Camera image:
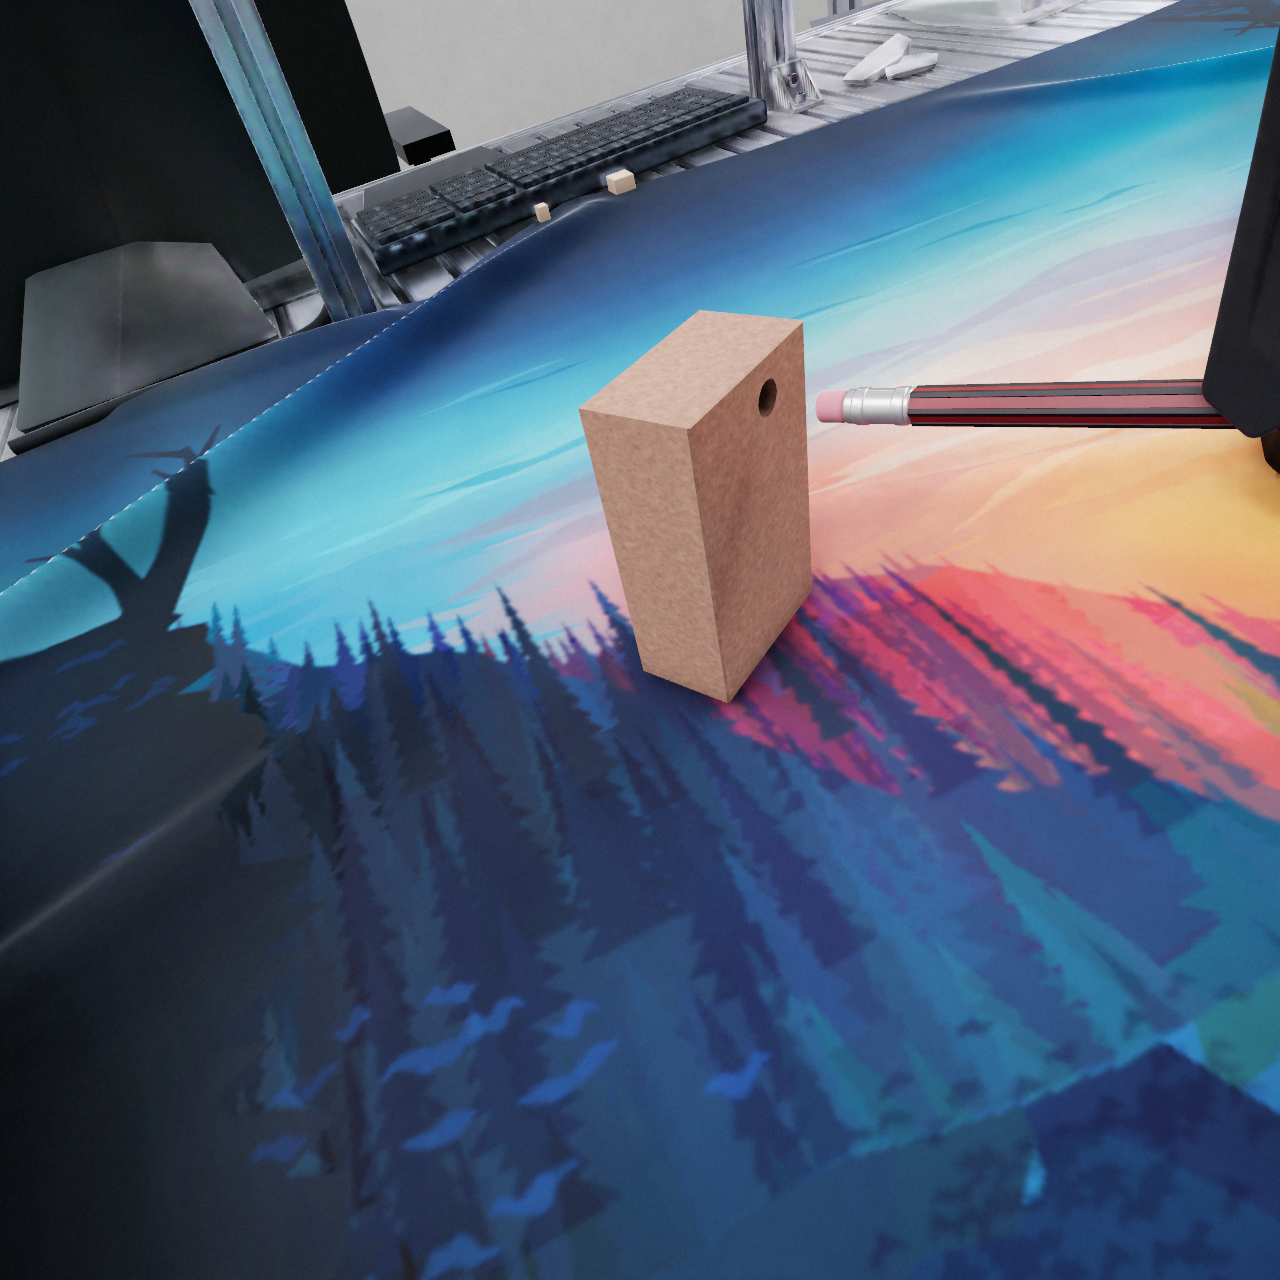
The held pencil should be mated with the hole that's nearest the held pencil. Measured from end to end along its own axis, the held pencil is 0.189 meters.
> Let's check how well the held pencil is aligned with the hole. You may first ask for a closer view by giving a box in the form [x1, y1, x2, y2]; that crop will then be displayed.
[690, 270, 970, 550]
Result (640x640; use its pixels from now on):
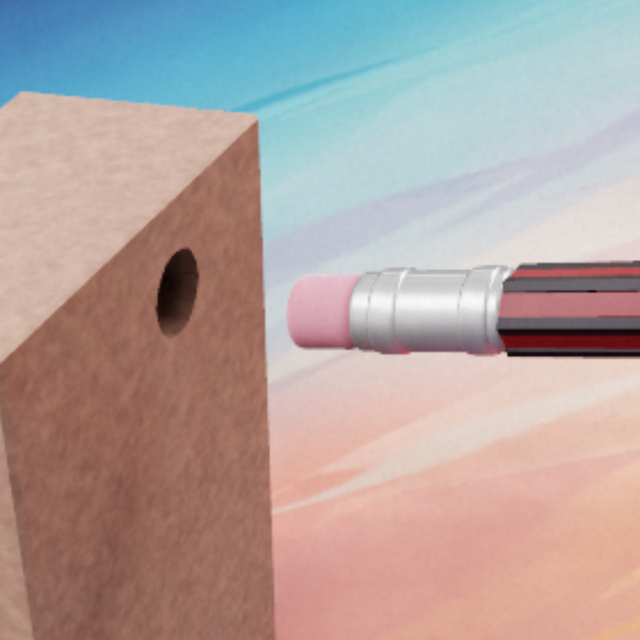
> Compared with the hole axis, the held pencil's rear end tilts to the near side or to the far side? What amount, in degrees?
5° to the near side
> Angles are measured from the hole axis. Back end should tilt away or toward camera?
away
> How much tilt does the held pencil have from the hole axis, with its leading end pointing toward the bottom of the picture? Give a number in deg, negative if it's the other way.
8
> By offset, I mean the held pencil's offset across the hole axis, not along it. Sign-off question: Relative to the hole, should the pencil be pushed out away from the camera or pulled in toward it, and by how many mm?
Out away from the camera, 3.1 mm
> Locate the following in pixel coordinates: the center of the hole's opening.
[177, 293]
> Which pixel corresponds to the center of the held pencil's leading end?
[299, 312]
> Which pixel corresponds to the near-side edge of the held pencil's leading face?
[282, 310]
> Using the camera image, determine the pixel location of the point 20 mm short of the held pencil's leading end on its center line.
[492, 310]
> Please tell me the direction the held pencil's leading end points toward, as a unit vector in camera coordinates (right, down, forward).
[-0.77, -0.17, 0.61]
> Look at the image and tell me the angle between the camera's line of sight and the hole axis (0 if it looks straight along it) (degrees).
64
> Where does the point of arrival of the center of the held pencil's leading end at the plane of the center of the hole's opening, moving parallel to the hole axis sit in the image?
[164, 291]
